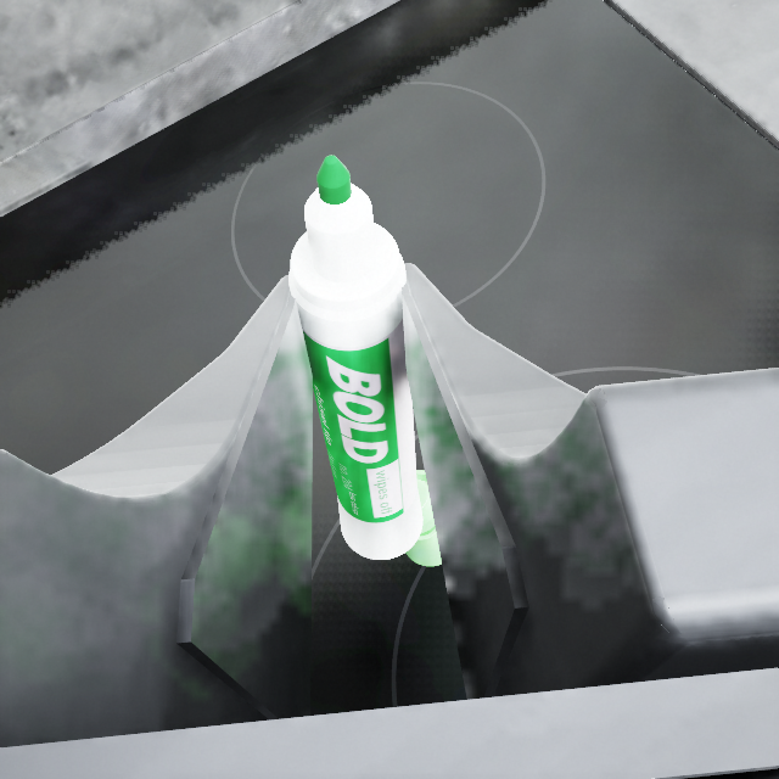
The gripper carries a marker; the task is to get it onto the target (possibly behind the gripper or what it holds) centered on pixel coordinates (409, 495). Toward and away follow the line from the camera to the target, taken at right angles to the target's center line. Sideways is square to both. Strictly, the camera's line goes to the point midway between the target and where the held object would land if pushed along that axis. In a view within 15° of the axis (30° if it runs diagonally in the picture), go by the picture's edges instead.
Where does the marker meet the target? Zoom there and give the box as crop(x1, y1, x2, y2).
crop(300, 420, 480, 600)
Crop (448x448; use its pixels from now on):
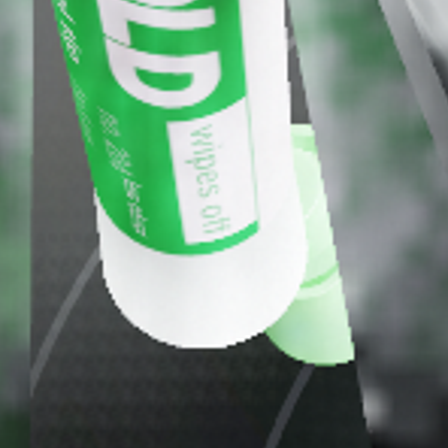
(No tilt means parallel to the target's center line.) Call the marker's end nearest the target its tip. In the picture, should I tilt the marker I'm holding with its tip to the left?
No
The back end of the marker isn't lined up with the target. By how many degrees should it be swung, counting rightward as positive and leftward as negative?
-10°
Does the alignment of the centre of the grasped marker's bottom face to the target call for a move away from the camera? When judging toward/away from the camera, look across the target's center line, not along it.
Yes
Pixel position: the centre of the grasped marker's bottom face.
(204, 253)
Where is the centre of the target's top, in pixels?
(273, 187)
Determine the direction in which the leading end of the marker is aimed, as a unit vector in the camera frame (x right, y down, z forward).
[0.05, 0.53, 0.85]
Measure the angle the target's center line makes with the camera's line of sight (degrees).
27°
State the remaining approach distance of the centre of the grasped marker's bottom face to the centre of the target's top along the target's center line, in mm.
3 mm
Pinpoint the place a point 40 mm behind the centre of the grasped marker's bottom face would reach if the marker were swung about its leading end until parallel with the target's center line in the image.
(84, 61)
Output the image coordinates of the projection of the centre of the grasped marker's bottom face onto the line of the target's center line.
(266, 173)
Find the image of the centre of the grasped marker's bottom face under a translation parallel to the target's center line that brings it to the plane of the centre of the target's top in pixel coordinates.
(213, 266)
